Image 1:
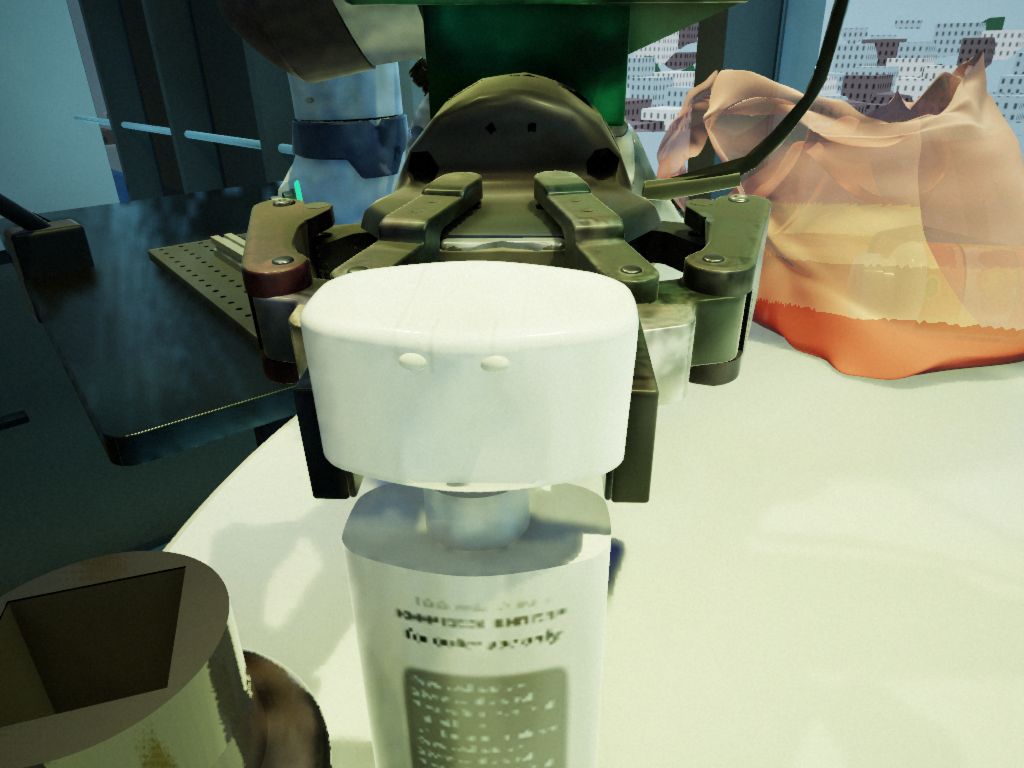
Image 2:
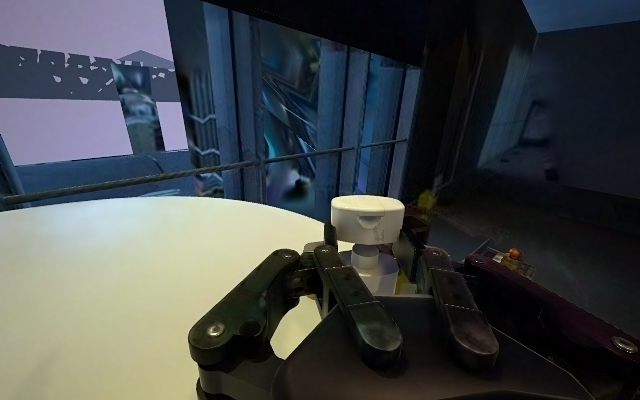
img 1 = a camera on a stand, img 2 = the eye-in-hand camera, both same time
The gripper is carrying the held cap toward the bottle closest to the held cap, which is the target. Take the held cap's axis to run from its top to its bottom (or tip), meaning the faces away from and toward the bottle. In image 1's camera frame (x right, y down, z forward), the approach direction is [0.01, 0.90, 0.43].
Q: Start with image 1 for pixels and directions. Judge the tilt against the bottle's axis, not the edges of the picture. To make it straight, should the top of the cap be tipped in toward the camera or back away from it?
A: It should be tipped 3.1 degrees back away from the camera.

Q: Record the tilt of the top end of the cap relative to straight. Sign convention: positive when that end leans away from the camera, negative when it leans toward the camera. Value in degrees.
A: -3.1°

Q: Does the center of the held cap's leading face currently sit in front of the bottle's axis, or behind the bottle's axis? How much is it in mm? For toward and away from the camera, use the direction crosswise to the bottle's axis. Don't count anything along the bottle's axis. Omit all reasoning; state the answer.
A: In front, 4.4 mm

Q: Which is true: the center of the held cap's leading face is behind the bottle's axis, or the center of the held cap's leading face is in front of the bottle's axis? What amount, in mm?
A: In front, 4.4 mm

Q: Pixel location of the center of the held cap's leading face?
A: (475, 433)

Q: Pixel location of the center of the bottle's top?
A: (475, 467)

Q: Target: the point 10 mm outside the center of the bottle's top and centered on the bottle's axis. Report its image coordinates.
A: (473, 414)

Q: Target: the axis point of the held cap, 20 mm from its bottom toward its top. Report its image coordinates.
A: (471, 315)

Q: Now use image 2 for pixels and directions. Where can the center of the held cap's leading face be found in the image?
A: (364, 234)

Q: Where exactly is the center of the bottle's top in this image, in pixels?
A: (365, 249)

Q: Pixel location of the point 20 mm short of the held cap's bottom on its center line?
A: (366, 206)

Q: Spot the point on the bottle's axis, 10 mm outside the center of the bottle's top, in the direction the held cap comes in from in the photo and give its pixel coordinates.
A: (366, 236)

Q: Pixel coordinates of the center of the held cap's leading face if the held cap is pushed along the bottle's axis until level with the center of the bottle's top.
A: (363, 245)

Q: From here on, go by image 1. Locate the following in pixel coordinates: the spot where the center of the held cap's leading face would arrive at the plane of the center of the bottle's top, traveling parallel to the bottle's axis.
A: (477, 482)

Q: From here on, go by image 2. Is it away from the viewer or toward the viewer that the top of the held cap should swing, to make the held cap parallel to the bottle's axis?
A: Toward

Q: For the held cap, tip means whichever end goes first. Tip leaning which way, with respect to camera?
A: Toward the camera.
